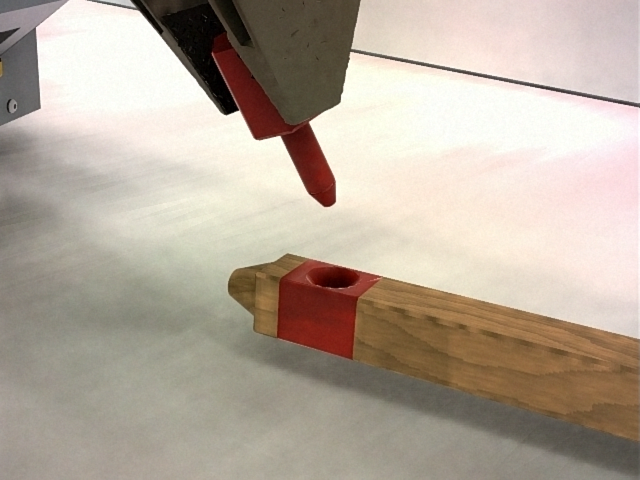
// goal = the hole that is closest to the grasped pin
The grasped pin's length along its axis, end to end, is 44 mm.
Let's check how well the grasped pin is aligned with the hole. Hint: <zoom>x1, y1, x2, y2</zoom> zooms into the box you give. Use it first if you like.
<zoom>240, 100, 470, 330</zoom>
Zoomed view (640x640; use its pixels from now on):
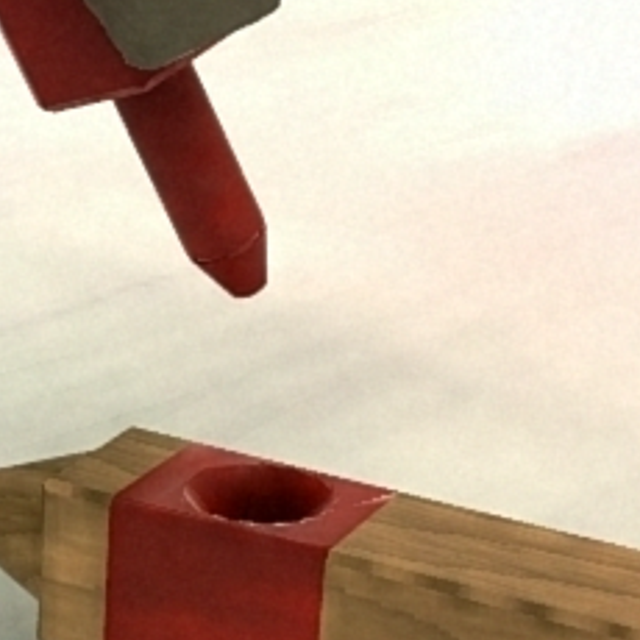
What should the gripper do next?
Tilt the grasped pin's top 26° to the right and 8° further from the camera, pivoting on its lower end. Shift the grasped pin 1.7 mm to the right and 2.0 mm further from the camera. Then push it straight in.
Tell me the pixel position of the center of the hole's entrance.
[258, 493]
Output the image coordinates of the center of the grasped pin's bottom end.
[250, 290]
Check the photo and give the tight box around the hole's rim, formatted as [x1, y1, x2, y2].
[191, 467, 325, 520]
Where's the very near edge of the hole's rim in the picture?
[257, 520]
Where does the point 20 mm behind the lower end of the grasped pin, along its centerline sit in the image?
[150, 78]
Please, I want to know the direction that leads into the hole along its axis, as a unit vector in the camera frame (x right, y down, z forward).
[-0.06, 0.93, 0.36]
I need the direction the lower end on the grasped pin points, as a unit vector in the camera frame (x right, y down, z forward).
[0.40, 0.82, 0.42]
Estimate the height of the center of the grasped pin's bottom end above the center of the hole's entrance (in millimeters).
18.8 mm
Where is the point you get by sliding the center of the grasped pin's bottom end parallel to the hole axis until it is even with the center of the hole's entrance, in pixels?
[237, 501]
